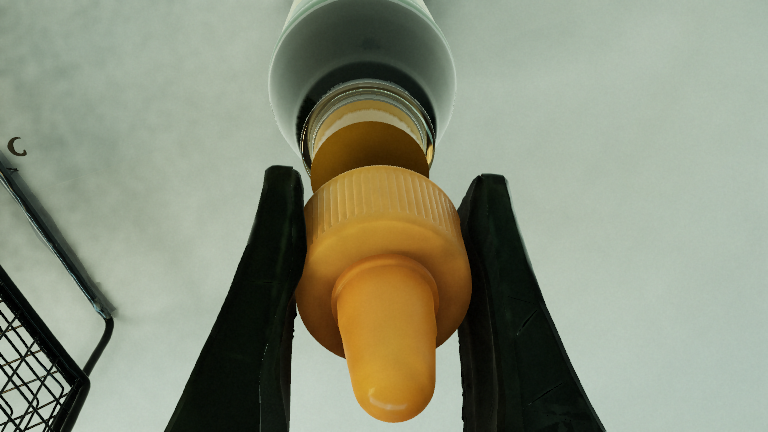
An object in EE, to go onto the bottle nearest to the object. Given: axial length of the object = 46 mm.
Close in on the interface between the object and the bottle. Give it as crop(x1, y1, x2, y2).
crop(200, 12, 620, 432)
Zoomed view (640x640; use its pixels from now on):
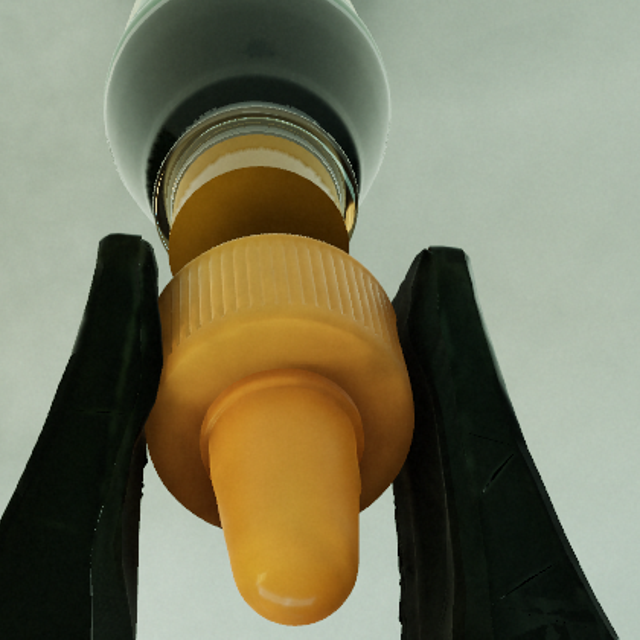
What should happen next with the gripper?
Swing the object's tail end 2 deg nearer to the camera, pivoting on its leading end. Move the object 4 mm nearer to the camera. Then guide it straight on.
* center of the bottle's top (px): (258, 252)
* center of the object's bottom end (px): (271, 348)
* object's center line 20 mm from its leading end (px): (282, 438)
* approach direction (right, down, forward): [-0.05, -0.43, 0.90]
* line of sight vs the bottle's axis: 23 deg
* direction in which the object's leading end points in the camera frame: [-0.07, -0.46, 0.88]
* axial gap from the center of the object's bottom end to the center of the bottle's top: 21 mm
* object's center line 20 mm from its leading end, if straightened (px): (279, 432)
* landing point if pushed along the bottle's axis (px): (265, 278)
